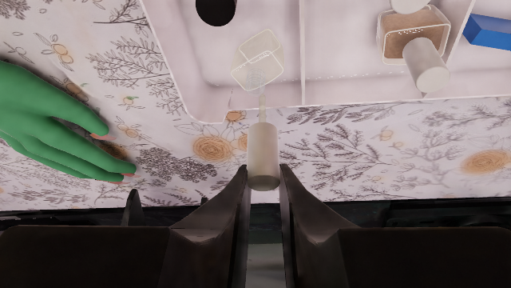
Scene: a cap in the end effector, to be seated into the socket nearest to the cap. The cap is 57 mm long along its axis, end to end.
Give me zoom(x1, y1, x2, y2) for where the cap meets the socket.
zoom(220, 50, 320, 150)
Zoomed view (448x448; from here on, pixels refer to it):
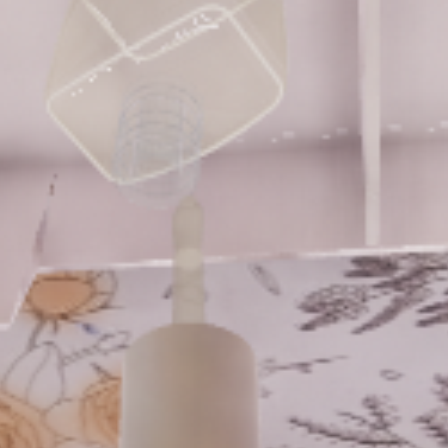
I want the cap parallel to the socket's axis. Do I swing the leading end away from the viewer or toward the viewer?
Away
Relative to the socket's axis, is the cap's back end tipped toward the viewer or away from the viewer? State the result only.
Away
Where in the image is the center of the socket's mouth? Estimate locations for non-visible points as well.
(154, 178)
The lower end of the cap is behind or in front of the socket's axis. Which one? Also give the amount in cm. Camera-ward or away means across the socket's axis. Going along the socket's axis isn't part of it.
In front, 0.06 cm
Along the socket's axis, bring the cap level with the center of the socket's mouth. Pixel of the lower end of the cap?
(189, 178)
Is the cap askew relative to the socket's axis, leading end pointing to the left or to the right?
Left
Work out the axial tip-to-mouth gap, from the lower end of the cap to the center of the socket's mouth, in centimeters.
0.46 cm
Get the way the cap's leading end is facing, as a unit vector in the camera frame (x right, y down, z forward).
[0.00, -0.80, 0.60]
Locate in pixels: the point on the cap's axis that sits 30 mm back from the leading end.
(189, 385)
